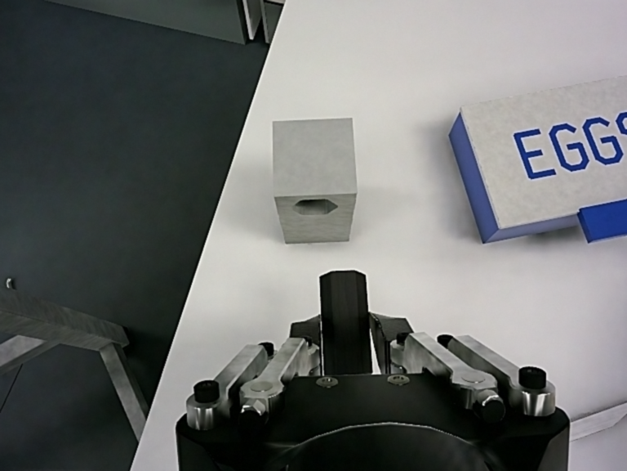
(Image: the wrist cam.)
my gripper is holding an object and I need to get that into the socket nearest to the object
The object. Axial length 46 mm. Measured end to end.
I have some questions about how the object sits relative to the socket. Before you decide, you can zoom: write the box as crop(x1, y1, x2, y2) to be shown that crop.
crop(220, 140, 510, 430)
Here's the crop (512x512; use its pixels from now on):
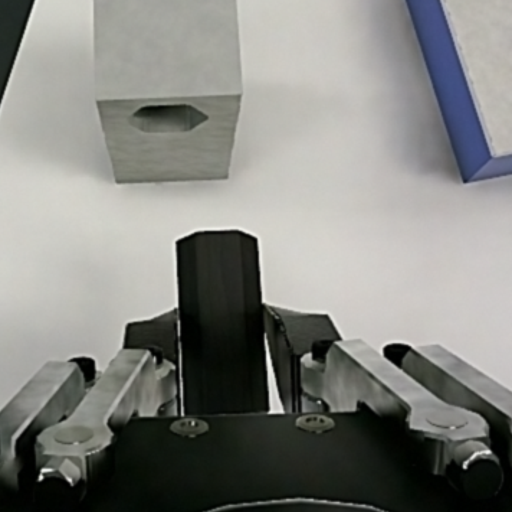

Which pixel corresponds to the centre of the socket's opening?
(166, 119)

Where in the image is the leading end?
(216, 237)

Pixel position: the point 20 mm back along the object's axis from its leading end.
(220, 312)

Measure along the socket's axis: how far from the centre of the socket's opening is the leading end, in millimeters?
34.9 mm

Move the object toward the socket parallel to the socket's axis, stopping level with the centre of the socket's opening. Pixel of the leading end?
(209, 116)

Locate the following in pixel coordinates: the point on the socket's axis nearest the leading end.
(171, 240)

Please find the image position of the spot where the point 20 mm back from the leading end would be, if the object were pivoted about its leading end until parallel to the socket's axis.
(220, 312)
